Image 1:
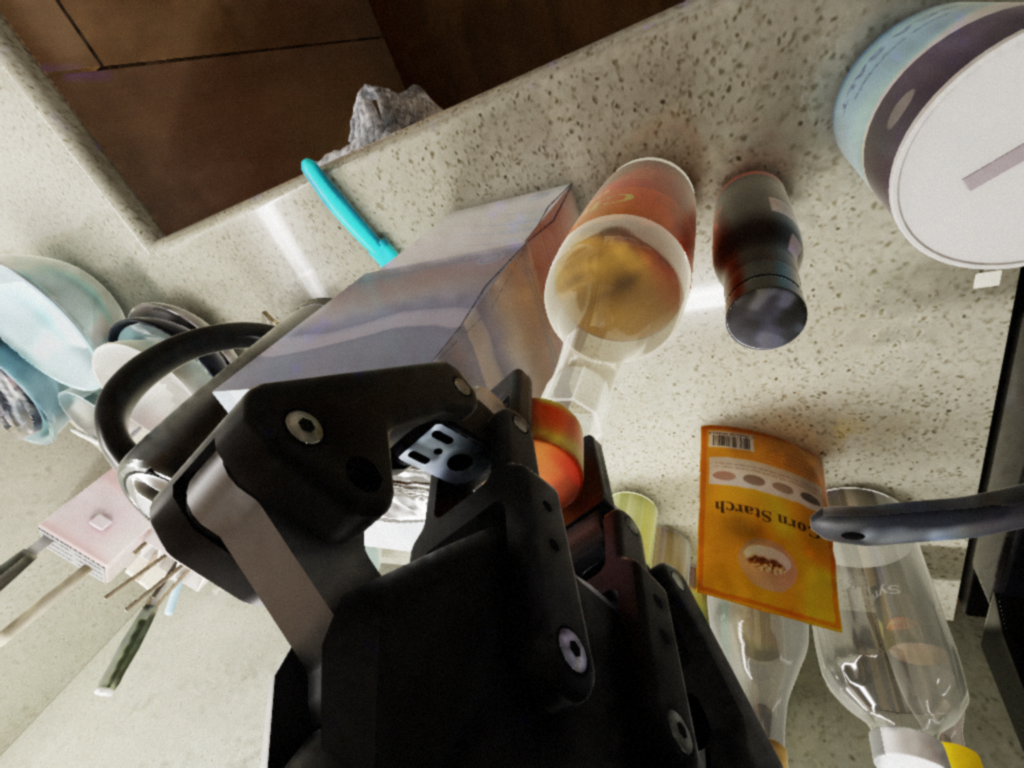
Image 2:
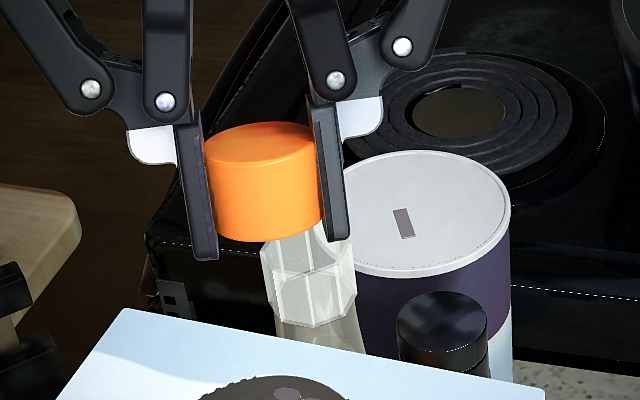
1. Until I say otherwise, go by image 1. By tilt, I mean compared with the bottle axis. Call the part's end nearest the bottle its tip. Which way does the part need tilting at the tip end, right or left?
Right
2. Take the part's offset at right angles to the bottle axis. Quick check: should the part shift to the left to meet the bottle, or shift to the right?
It should shift to the right.
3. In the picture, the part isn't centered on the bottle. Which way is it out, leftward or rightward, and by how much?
Leftward, 8.2 mm
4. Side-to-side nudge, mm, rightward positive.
8.2 mm
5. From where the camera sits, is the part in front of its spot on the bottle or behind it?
in front
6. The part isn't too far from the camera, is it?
No, it isn't.
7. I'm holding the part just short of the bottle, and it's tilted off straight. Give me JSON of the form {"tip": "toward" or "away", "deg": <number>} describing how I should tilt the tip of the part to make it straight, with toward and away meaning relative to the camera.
{"tip": "toward", "deg": 11}
